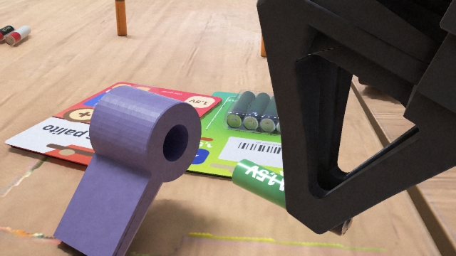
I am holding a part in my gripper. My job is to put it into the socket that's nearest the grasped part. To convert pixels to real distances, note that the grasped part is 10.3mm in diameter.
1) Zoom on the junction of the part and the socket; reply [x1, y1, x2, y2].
[90, 36, 310, 256]
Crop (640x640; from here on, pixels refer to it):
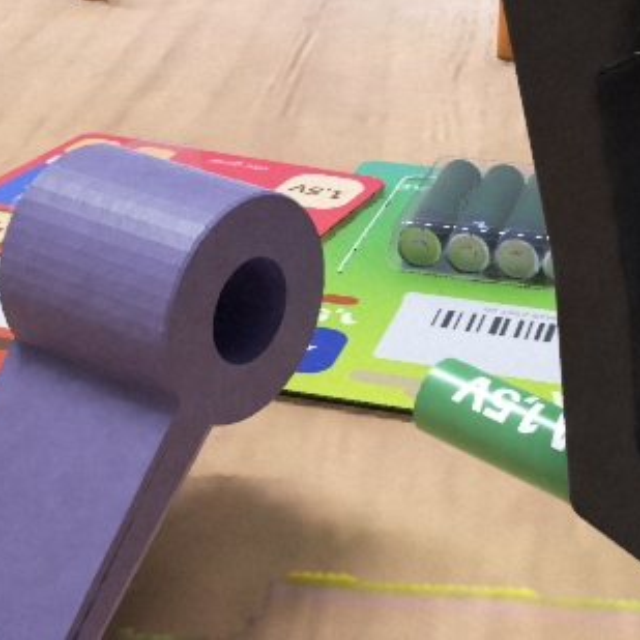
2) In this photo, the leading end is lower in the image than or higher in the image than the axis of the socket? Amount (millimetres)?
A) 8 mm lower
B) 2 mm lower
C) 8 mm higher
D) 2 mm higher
B
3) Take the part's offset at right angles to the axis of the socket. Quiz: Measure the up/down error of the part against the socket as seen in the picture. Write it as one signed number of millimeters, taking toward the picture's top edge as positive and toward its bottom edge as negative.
-2 mm
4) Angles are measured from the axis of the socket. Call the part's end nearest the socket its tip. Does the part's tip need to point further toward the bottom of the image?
Yes
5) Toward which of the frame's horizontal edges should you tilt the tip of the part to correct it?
Toward the bottom edge
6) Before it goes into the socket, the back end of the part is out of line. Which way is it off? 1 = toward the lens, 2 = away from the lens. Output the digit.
2
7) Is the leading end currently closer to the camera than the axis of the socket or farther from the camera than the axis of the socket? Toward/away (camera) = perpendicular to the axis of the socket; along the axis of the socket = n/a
closer
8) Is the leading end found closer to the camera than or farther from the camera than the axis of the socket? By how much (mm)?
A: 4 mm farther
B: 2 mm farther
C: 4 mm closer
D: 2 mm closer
C
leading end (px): (434, 393)
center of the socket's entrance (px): (250, 310)
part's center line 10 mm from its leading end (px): (500, 424)
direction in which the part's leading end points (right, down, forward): [-0.81, -0.35, 0.47]
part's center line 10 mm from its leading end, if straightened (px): (501, 417)
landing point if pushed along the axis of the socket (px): (228, 319)
